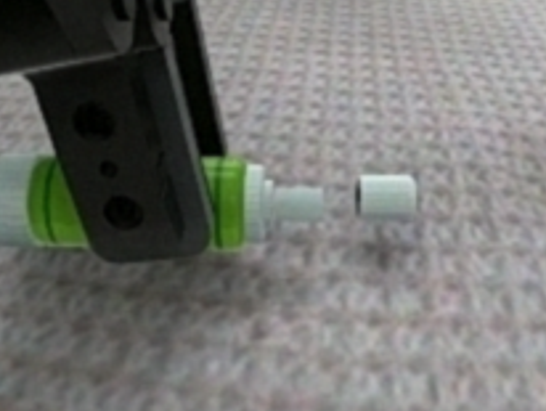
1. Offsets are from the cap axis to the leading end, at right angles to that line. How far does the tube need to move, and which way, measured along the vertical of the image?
1.5 mm toward the top
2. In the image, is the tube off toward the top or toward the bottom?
Bottom
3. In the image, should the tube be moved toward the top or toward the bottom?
Top
